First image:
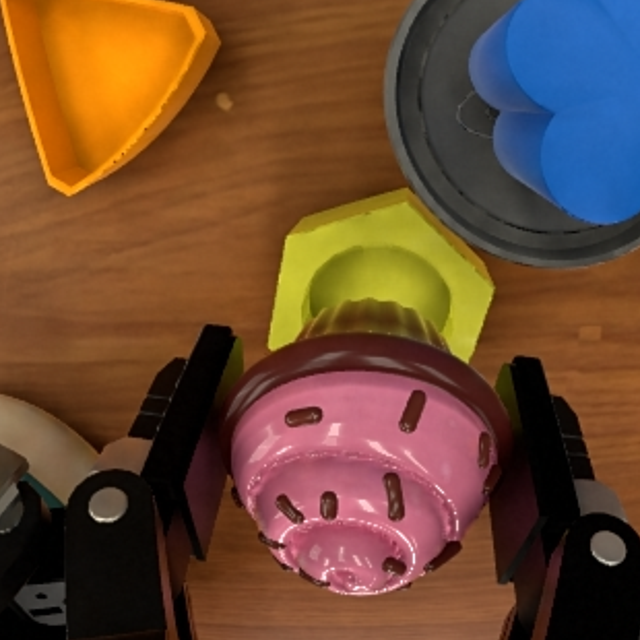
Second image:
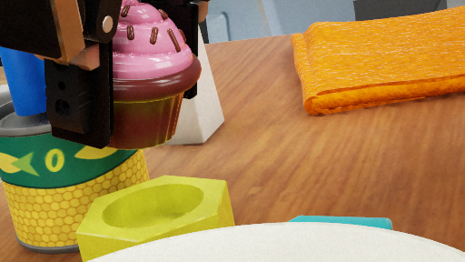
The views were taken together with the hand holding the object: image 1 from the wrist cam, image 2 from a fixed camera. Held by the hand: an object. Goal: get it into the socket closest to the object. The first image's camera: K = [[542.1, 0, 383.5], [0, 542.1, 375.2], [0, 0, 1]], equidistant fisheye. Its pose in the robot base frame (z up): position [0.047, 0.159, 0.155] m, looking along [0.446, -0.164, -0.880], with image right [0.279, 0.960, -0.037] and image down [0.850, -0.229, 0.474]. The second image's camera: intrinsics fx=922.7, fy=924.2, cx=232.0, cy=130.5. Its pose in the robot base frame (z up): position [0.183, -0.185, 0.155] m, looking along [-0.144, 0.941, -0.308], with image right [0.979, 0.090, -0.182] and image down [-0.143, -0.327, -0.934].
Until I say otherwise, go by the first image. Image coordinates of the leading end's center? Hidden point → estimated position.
(371, 361)

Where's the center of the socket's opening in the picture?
(377, 318)

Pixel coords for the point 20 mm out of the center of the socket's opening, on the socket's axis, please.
(373, 351)

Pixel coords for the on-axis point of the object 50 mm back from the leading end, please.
(355, 579)

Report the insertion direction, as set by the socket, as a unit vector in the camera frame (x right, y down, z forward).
[0.04, -0.47, 0.88]

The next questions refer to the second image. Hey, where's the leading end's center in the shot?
(131, 133)

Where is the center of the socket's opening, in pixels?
(152, 205)

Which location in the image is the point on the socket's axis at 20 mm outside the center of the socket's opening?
(141, 157)

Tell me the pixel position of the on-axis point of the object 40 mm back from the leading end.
(129, 30)

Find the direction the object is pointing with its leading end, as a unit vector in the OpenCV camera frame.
[-0.03, 0.92, 0.38]

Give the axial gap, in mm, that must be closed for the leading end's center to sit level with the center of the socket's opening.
29.8 mm

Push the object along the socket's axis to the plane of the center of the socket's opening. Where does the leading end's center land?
(147, 204)

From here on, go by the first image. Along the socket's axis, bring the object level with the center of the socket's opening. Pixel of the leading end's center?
(377, 310)

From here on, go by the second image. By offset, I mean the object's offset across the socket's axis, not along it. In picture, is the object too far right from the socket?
No

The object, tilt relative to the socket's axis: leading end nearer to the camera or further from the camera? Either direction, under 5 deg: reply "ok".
Further

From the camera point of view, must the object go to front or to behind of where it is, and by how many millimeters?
To front, 1.3 mm

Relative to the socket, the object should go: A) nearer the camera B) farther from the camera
A
